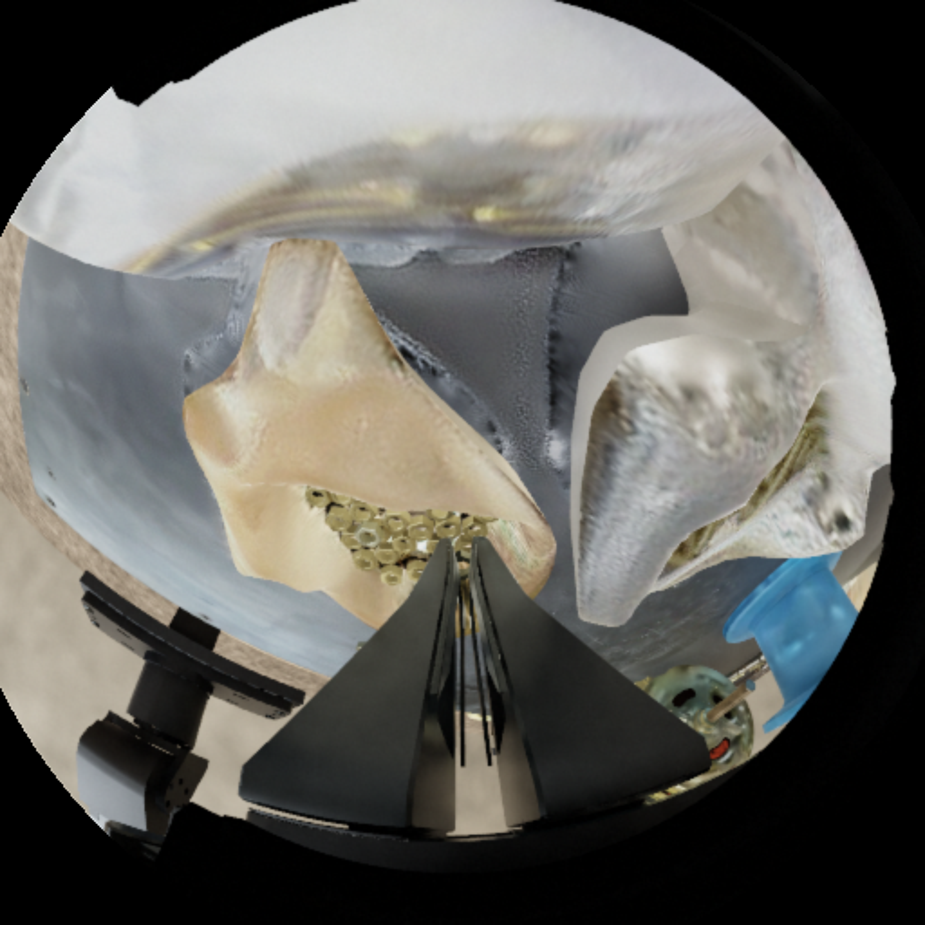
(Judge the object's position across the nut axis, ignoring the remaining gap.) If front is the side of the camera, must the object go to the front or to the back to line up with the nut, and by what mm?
To the back, 5.8 mm.

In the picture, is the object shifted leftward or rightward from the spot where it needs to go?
It's shifted rightward.

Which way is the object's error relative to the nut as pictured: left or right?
Right

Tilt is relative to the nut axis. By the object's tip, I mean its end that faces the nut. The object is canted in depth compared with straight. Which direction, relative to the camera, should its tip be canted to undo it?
Toward the camera

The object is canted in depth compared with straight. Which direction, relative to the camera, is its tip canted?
Away from the camera

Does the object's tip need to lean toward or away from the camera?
It needs to lean toward the camera.
